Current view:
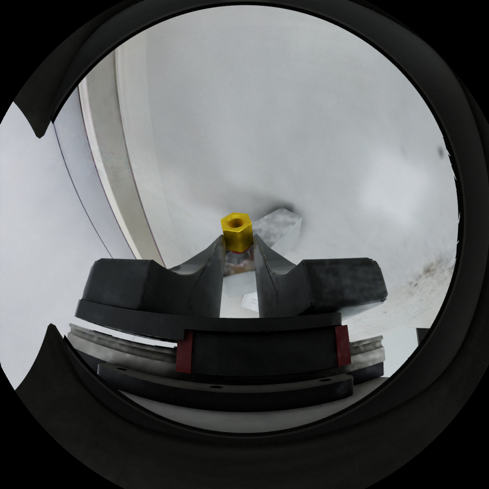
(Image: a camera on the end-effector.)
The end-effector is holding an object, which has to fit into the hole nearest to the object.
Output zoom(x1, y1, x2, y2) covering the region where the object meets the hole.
zoom(200, 170, 300, 270)
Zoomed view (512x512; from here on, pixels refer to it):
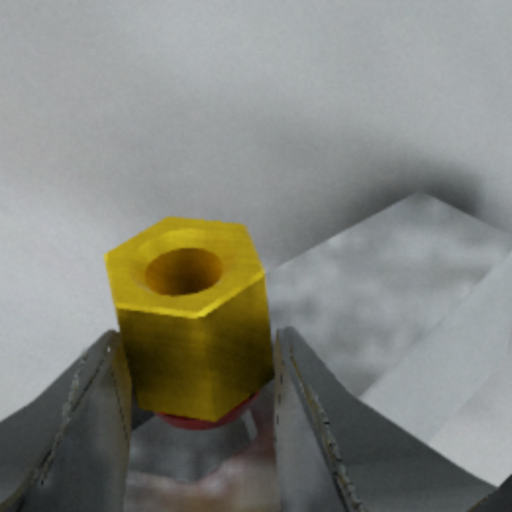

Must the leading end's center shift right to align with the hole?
no

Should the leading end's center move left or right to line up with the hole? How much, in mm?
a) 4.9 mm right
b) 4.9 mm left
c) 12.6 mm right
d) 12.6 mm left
b

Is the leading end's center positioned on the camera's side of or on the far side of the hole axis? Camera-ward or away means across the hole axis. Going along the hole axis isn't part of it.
far side

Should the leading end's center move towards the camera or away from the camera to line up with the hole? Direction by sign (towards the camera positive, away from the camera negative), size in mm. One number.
+3.3

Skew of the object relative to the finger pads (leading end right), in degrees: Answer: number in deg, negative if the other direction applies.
+5

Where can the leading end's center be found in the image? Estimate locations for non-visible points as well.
x=203, y=390

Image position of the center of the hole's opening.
x=177, y=420

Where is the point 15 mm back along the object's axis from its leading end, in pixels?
x=191, y=322

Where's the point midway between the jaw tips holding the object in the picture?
x=198, y=319

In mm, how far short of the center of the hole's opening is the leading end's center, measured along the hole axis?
2.8 mm

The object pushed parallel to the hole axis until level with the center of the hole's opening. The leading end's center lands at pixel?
x=204, y=401

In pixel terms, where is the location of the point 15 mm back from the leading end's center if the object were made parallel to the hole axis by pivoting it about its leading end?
x=193, y=322

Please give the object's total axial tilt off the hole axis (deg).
1
